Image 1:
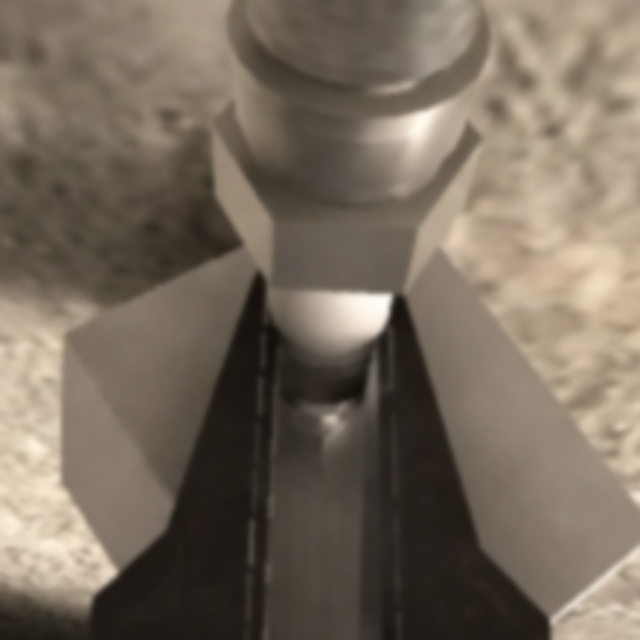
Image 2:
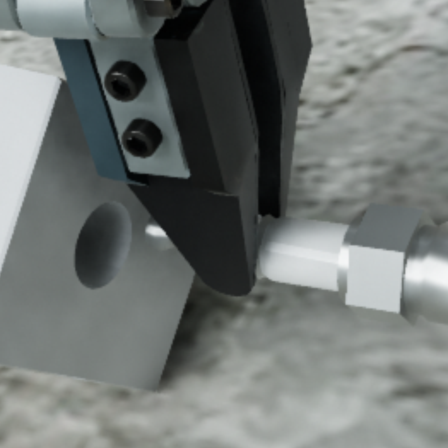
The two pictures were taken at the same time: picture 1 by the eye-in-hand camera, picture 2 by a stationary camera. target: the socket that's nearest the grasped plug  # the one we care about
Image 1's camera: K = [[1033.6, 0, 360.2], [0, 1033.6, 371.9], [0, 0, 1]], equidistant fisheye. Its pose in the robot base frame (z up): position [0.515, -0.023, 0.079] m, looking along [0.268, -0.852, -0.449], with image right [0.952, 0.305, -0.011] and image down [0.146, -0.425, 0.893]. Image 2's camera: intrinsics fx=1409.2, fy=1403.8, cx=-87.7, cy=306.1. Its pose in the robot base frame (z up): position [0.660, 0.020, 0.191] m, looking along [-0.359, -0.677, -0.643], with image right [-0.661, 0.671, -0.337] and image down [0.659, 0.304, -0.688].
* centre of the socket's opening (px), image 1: (389, 462)
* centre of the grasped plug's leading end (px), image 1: (317, 412)
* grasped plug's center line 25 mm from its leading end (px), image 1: (331, 281)
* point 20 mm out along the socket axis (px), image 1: (454, 383)
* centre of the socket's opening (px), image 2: (103, 245)
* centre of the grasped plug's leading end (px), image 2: (152, 230)
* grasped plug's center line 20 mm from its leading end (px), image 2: (266, 246)
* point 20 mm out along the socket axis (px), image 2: (204, 277)
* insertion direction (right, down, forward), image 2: [-0.70, -0.28, 0.66]
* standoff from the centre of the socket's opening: 2.9 mm
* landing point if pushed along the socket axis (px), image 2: (138, 226)
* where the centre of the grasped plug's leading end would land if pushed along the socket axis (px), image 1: (311, 423)
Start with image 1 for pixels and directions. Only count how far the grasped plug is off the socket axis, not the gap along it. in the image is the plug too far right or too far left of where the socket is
too far left
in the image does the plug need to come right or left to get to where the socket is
right
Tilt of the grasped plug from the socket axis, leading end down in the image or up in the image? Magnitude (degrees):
down, 1°
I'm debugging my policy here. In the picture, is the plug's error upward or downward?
Upward
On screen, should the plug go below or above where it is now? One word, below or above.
below
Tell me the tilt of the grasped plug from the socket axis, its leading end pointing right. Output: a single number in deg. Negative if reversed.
+11
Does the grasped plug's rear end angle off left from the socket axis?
yes
